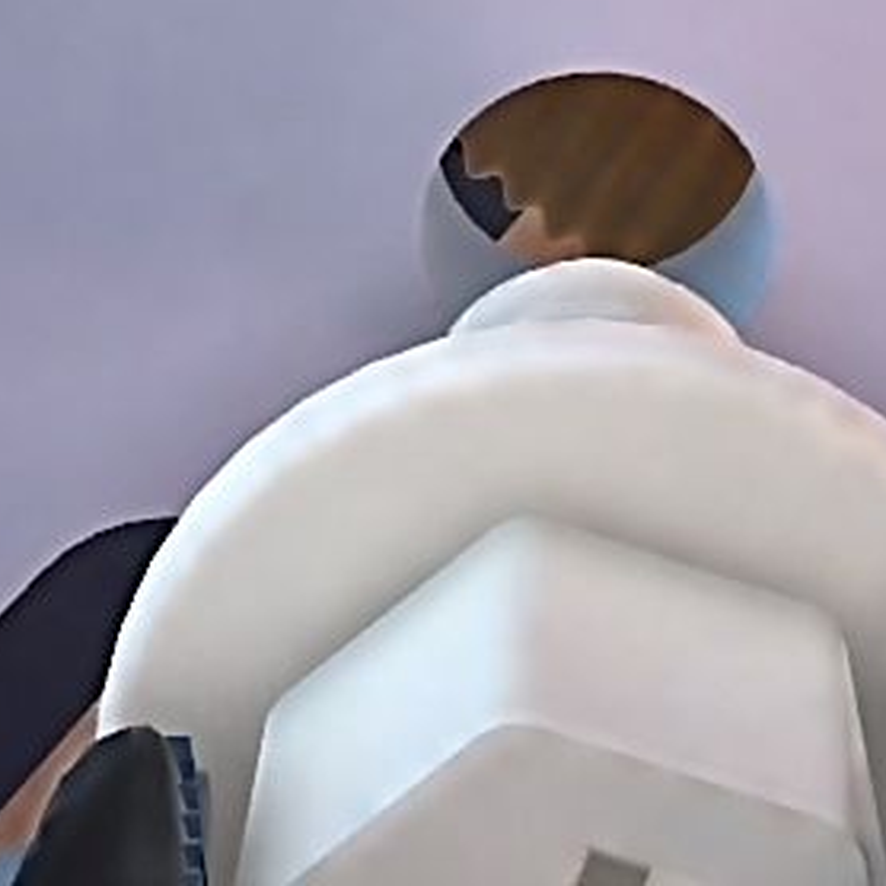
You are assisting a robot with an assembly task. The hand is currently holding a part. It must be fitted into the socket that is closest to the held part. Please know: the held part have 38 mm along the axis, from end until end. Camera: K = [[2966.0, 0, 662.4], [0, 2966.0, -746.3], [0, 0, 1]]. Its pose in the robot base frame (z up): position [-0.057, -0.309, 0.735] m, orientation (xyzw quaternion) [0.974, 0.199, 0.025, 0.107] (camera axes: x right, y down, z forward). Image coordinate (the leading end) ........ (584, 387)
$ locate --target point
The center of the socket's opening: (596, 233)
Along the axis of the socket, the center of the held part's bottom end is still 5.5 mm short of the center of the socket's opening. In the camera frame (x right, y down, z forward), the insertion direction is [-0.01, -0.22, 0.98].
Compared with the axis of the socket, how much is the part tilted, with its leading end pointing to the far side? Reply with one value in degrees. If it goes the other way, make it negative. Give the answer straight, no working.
4

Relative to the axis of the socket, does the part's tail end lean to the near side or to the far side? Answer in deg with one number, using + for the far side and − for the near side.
-4

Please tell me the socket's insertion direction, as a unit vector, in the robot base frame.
[0.00, 0.00, -1.00]

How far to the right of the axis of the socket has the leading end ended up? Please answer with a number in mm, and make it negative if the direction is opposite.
-0.3

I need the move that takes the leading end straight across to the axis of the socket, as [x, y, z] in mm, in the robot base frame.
[-1.2, 3.9, 0.0]

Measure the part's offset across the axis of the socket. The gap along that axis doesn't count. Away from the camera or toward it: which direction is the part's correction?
Toward the camera.

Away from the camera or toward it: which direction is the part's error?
Away from the camera.

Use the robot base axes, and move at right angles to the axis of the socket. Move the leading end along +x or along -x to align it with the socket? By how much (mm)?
-x, 1.2 mm

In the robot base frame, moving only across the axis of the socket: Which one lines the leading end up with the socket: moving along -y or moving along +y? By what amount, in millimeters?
+y, 3.9 mm

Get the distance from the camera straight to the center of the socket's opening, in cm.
13.8 cm

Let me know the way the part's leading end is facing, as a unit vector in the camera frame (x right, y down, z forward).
[-0.01, -0.15, 0.99]

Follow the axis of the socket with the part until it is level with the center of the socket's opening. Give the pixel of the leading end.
(587, 314)

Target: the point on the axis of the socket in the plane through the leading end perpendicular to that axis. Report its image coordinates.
(594, 302)
